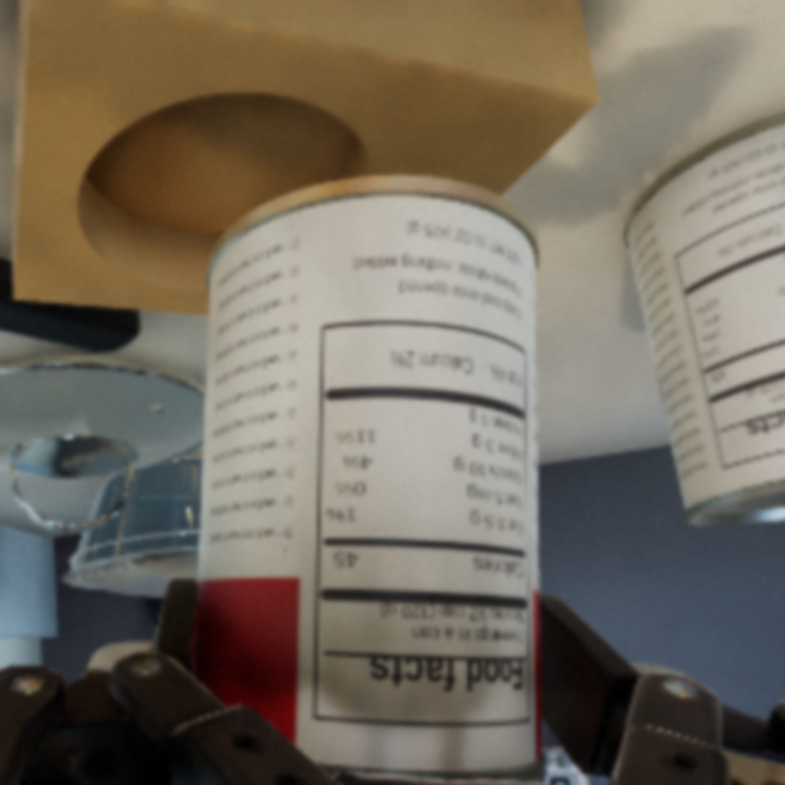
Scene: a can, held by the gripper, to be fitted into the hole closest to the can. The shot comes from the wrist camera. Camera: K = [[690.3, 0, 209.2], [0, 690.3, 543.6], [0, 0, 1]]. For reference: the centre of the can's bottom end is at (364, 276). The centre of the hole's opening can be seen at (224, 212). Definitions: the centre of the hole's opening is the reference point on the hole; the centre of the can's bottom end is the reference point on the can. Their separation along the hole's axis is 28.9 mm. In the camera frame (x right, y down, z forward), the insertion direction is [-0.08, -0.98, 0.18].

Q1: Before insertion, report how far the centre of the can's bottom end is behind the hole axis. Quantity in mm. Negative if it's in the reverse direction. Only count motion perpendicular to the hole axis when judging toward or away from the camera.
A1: -7
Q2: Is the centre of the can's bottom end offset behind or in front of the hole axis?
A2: in front
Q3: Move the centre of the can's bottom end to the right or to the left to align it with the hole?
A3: left
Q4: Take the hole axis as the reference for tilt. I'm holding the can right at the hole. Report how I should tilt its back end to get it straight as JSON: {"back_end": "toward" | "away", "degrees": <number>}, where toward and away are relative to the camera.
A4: {"back_end": "toward", "degrees": 3}
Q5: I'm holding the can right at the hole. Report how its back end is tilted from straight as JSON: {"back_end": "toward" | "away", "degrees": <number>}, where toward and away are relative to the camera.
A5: {"back_end": "away", "degrees": 3}
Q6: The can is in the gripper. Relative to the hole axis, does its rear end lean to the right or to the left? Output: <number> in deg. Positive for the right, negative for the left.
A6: -8
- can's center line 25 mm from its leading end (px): (362, 376)
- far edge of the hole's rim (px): (244, 288)
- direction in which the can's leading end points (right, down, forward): [0.04, -0.99, 0.11]
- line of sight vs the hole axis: 54 degrees
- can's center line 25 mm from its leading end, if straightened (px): (377, 373)
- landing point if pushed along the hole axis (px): (349, 170)
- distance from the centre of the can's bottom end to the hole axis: 33 mm
